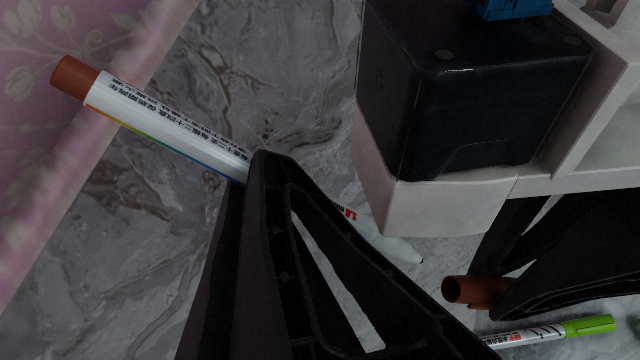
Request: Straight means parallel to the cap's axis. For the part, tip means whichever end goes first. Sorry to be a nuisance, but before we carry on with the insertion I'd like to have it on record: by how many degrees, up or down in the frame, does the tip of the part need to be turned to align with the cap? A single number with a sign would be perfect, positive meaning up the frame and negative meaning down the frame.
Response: +16°
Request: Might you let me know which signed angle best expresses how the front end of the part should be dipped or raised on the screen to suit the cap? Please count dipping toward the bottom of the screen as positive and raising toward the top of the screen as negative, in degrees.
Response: -16°
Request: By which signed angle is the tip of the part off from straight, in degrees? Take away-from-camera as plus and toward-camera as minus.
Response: +7°
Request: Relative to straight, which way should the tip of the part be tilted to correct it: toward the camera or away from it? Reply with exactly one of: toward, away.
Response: toward
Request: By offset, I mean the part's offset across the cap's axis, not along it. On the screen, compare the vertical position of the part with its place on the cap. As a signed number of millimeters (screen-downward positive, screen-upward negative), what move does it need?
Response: +10 mm
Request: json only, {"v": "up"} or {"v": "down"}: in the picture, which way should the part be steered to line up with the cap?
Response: {"v": "down"}
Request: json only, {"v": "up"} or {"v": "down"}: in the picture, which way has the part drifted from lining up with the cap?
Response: {"v": "up"}
